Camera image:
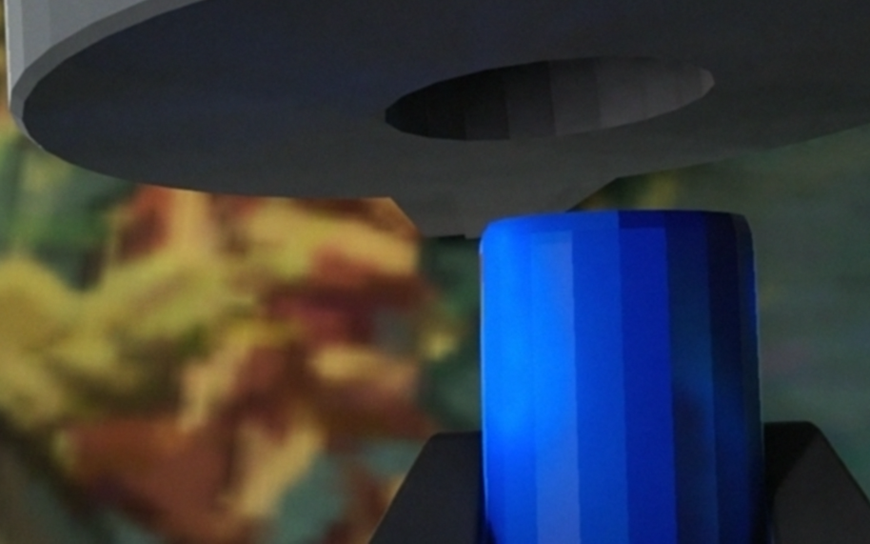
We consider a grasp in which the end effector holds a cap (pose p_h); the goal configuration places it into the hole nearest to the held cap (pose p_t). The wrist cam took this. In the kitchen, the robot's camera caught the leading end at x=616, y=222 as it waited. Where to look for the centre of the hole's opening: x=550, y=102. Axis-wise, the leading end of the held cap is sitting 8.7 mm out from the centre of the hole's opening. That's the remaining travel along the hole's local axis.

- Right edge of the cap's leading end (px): x=753, y=217
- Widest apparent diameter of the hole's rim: 330 px
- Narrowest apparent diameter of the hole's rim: 76 px
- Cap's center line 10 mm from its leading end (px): x=621, y=380
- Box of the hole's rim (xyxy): [385, 56, 712, 140]
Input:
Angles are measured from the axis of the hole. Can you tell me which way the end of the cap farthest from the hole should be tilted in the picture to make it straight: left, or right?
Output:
Right
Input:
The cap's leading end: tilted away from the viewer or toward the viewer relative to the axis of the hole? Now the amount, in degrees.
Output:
3° toward
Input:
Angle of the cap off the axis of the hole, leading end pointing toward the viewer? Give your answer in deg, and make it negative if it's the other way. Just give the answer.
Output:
3
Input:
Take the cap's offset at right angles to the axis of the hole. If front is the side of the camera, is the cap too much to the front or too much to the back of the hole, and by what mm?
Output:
Too much to the front, 2 mm.
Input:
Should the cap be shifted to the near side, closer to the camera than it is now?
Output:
No
